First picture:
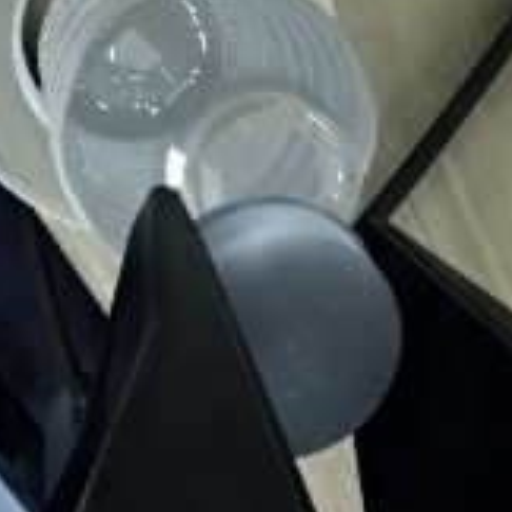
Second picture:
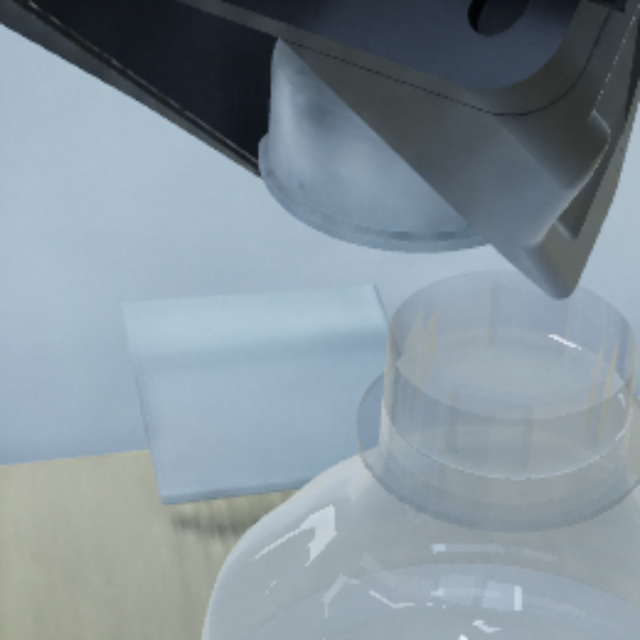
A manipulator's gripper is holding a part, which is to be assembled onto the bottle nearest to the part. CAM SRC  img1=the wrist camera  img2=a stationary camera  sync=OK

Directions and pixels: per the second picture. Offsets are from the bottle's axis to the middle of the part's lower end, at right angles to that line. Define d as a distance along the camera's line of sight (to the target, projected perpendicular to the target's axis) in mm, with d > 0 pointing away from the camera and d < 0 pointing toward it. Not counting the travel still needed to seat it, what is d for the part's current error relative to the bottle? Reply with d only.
-5.0

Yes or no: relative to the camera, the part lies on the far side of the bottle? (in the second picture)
No

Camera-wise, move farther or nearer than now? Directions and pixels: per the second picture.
Farther

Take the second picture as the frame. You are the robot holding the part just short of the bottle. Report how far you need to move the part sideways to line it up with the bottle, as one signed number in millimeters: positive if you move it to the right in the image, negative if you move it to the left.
+10.7 mm

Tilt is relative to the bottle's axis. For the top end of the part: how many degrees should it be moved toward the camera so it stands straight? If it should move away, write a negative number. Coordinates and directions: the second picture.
-2°

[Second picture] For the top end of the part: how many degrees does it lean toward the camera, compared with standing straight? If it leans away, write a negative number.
+2°
